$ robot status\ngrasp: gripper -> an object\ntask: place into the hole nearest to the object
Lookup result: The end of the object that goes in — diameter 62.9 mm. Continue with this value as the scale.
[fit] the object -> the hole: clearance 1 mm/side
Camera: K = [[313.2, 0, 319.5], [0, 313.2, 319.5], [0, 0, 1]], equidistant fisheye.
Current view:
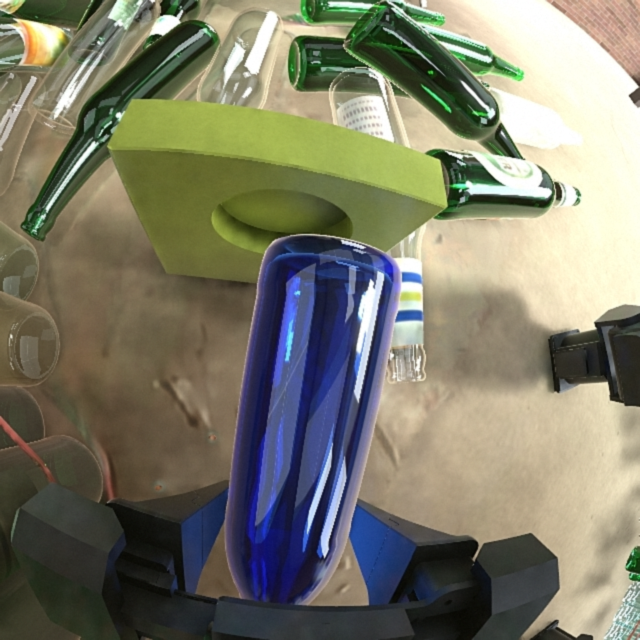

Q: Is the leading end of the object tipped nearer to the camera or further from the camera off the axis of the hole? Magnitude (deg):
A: 11 degrees nearer
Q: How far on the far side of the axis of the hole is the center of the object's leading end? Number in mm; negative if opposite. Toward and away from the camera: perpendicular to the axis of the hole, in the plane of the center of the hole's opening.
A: 0.6
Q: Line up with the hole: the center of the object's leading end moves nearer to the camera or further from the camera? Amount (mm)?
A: 0.6 mm nearer
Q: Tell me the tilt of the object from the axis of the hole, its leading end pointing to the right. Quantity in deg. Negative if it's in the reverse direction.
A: 7
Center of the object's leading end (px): (335, 252)
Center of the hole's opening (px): (281, 229)
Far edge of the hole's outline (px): (284, 256)
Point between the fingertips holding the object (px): (293, 495)
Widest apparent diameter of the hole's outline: 142 px
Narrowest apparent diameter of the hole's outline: 67 px
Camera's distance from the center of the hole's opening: 14.6 cm
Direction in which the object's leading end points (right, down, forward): [0.18, -0.98, 0.02]
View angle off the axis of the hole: 63 degrees
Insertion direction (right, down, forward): [0.05, -0.98, 0.19]
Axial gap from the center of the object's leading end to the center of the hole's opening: 9.7 mm
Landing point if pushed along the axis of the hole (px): (336, 233)
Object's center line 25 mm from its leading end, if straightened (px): (333, 306)
